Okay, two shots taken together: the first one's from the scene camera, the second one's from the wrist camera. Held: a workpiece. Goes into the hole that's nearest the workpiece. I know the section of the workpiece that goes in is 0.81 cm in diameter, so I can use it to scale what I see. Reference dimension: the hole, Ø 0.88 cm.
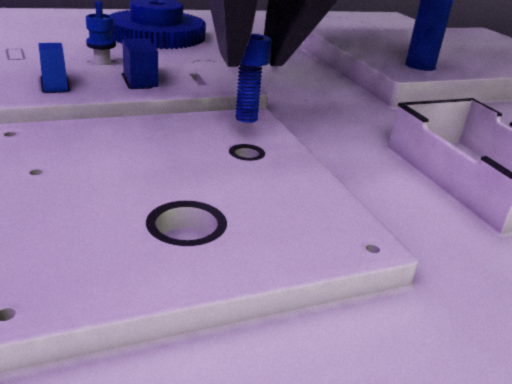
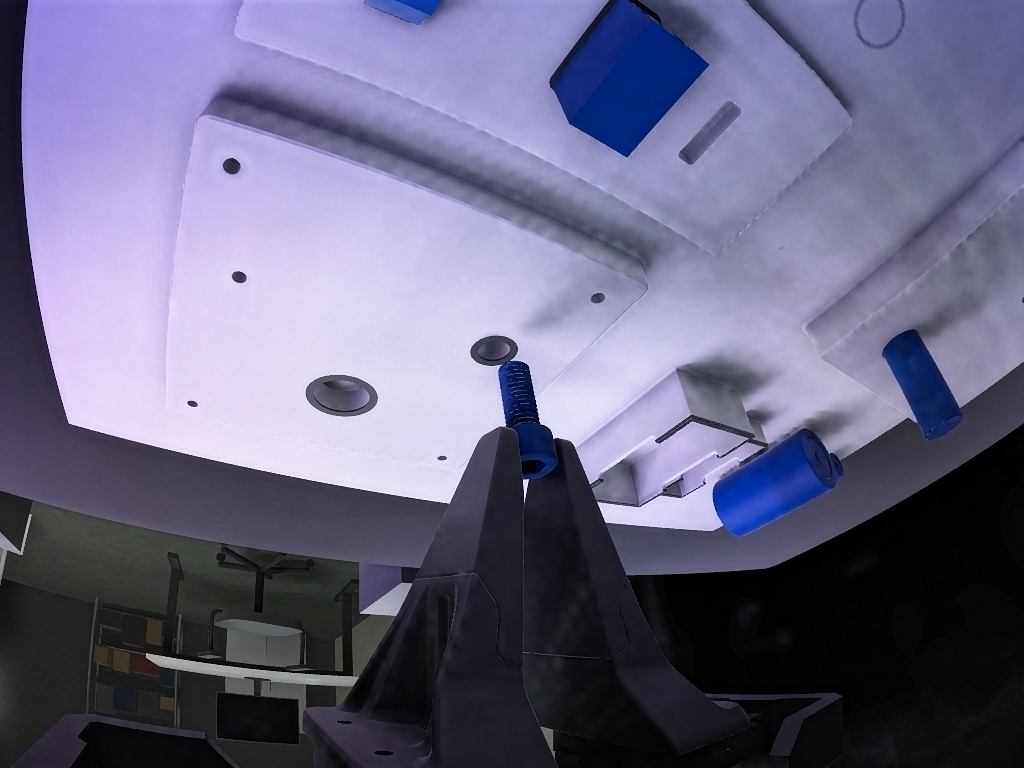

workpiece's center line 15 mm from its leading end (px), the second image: [522, 418]
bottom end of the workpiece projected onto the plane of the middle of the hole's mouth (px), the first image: [244, 144]

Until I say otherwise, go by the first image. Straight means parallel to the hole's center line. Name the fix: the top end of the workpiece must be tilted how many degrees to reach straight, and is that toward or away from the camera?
2.4 degrees toward the camera

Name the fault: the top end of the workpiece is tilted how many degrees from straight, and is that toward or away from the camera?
2.4 degrees away from the camera
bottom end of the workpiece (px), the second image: [513, 369]

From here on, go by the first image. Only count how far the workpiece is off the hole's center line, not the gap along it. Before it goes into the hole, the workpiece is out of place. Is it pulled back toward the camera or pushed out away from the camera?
Pushed out
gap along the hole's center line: 10.1 mm
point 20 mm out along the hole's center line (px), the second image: [501, 413]
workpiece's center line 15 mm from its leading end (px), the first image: [249, 77]

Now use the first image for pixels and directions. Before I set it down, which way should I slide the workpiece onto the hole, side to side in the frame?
Right

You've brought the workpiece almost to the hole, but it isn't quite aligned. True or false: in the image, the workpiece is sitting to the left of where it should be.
True
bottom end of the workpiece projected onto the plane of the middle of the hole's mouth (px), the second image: [509, 339]
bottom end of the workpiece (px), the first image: [246, 118]
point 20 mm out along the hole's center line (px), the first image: [251, 98]
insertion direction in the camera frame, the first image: [-0.09, 0.86, 0.51]
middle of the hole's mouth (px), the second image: [494, 351]
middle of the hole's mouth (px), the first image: [247, 152]
